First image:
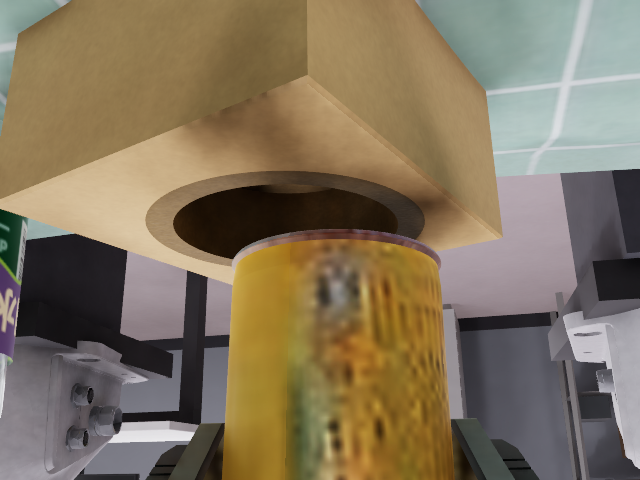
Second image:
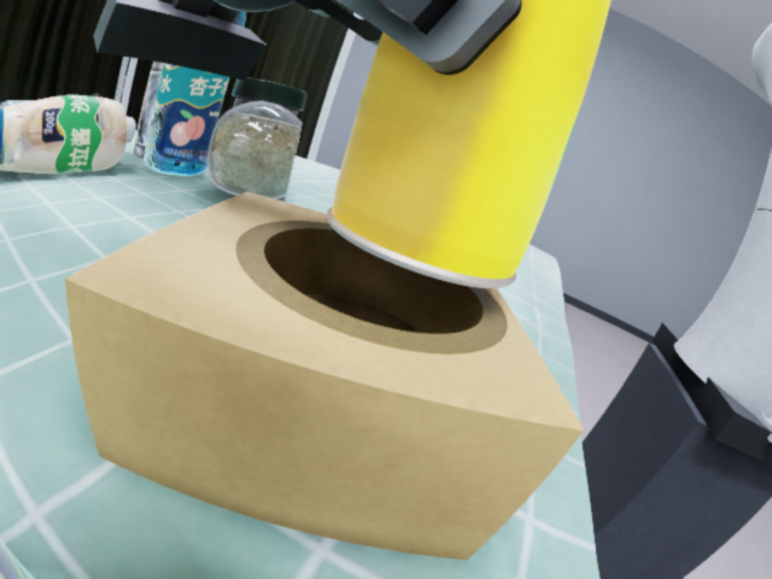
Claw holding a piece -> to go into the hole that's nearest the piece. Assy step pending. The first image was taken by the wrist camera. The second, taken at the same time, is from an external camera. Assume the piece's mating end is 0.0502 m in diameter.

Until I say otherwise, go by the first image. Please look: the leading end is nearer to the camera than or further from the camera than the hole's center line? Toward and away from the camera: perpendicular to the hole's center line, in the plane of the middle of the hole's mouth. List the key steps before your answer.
The first image: leading end at (336, 264), hole at (286, 230)
The second image: leading end at (422, 242), hole at (377, 270)
Let g be the gap along the axis, d the offset away from the first image's camera, and s the offset to the right in the first image
s ≈ 11.9 mm
In the first image it looks 8.2 mm out along the axis: 0.94 g + 0.35 d - 0.01 s = 8.2
In the second image it looks 8.7 mm across the axis (right is positive): 0.86 d + 0.5 s = 8.7
Solving: g = 7.7 mm, d = 3.2 mm
=> Further
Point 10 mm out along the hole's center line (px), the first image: (286, 270)
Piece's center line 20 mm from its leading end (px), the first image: (336, 346)
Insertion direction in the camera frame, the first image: [-0.01, -0.94, 0.34]
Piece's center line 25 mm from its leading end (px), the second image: (455, 148)
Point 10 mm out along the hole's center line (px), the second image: (390, 231)
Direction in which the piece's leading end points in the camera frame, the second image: [-0.29, 0.88, 0.38]
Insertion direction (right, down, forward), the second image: [-0.30, 0.88, 0.37]
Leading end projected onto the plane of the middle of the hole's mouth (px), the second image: (412, 270)
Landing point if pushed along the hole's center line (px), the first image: (335, 234)
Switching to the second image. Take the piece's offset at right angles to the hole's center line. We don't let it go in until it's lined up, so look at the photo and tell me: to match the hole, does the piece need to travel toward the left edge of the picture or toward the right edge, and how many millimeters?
Toward the left edge, 8.3 mm
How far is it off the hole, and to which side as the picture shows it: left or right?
8.3 mm to the right
